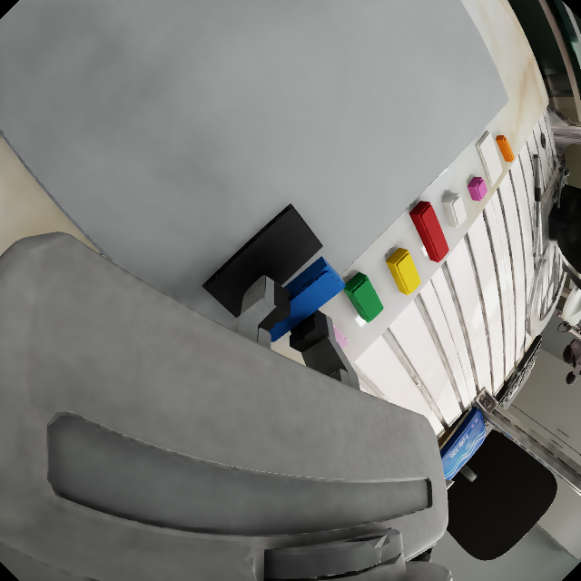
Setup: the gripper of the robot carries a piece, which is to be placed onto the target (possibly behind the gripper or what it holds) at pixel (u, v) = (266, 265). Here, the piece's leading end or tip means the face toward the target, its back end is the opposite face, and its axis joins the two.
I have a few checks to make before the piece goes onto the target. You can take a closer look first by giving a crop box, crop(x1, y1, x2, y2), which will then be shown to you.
crop(160, 150, 410, 400)
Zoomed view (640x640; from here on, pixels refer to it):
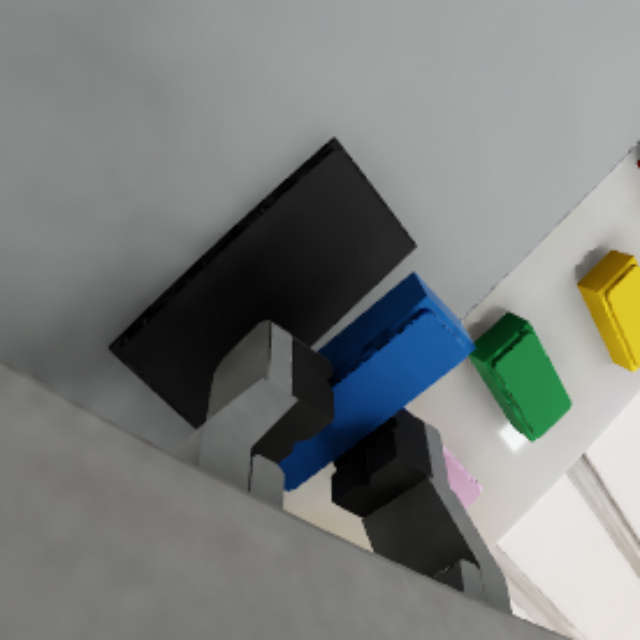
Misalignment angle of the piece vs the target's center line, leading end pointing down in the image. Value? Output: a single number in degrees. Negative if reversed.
-13.1
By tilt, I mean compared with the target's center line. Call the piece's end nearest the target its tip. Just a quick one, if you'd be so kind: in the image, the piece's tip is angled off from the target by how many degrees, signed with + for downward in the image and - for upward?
-13.1°
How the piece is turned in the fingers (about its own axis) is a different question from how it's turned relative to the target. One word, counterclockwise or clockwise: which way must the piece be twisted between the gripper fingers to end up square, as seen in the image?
counterclockwise
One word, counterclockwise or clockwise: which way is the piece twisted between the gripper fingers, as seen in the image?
clockwise
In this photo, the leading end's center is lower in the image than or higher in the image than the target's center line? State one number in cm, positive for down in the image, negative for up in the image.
1.3
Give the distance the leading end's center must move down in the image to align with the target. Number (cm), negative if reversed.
-1.3
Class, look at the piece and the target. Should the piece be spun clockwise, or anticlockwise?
clockwise
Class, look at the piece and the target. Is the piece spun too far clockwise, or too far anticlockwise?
anticlockwise
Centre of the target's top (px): (272, 295)
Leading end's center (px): (344, 373)
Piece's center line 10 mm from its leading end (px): (352, 404)
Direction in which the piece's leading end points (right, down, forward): [-0.15, -0.55, 0.82]
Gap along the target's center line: 1.7 cm
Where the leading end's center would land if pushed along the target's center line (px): (315, 347)
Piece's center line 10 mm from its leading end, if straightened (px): (364, 392)
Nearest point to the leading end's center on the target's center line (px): (298, 317)
